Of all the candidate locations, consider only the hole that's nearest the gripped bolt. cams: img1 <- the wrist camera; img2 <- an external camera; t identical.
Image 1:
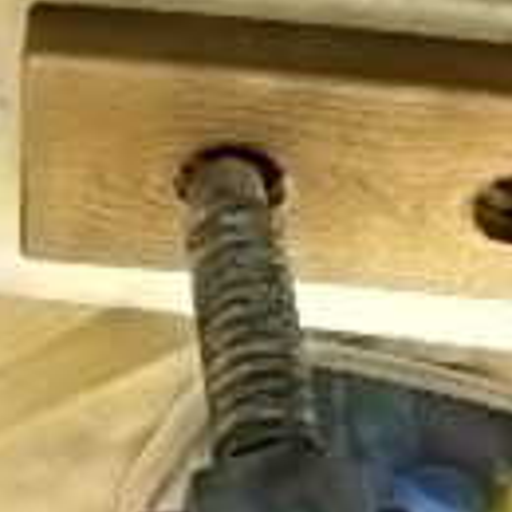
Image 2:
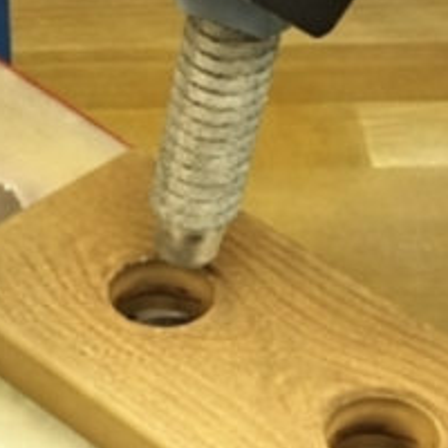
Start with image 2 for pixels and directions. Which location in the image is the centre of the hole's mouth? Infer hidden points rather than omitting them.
(162, 290)
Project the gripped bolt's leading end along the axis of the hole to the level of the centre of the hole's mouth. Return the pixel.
(184, 268)
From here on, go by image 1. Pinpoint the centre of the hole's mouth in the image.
(230, 184)
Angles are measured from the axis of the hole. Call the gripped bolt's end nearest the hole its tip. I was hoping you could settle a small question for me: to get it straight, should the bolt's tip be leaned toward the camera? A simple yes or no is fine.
Yes
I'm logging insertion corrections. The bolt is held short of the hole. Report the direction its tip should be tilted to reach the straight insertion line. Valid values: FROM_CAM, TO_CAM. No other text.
TO_CAM
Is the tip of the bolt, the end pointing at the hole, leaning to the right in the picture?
No
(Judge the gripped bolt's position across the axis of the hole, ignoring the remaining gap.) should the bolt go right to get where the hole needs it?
yes
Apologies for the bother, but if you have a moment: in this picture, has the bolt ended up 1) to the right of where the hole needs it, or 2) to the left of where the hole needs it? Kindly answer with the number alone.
2
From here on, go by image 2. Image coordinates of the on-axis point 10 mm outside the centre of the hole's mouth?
(163, 228)
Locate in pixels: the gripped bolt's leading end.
(184, 248)
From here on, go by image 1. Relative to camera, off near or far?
Near
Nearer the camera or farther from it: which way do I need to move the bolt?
Farther from it.
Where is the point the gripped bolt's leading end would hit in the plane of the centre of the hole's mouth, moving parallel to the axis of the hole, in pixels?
(225, 156)
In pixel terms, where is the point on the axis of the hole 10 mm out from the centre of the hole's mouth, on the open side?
(229, 252)
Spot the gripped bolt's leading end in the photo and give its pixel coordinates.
(224, 178)
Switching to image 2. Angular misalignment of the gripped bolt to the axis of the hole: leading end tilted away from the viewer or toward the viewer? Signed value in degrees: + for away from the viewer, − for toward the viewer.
3.7
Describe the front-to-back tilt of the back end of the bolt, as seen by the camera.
Leaning toward the camera
